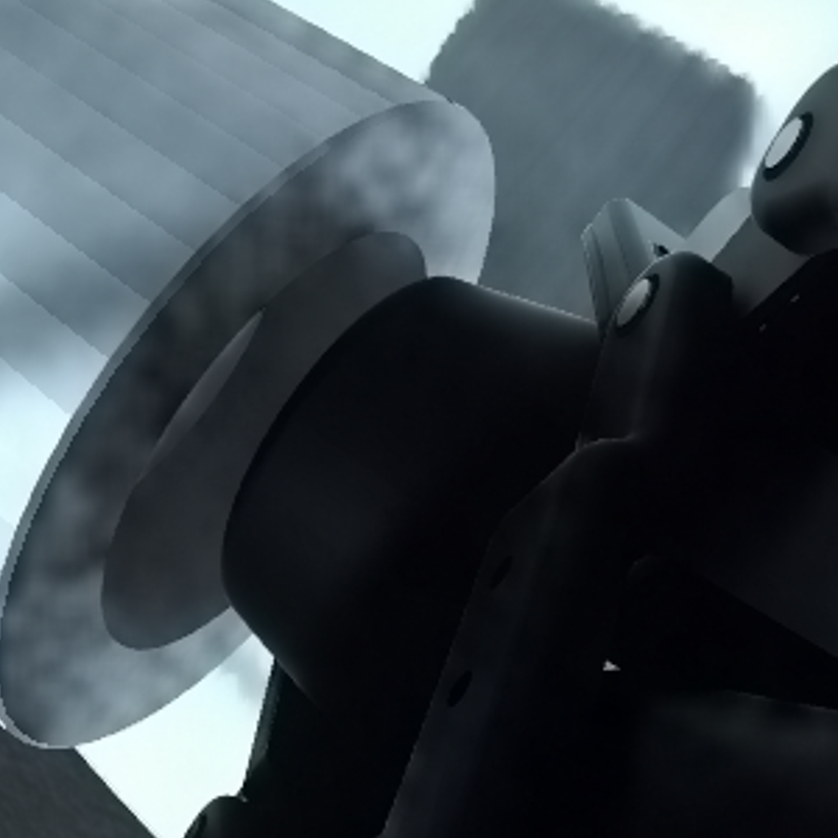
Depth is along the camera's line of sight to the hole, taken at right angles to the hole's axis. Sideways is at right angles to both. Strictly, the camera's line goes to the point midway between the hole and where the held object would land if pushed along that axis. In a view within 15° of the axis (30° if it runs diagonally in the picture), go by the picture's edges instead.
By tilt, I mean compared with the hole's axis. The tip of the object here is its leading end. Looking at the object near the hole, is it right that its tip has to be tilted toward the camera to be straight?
Yes
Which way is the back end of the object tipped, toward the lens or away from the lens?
Toward the lens
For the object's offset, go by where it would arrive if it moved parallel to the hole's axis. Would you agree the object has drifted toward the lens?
No
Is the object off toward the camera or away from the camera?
away from the camera
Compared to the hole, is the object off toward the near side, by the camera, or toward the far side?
Toward the far side, 6.3 mm.
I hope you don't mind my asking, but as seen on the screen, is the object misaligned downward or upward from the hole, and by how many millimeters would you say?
Upward, 5.2 mm
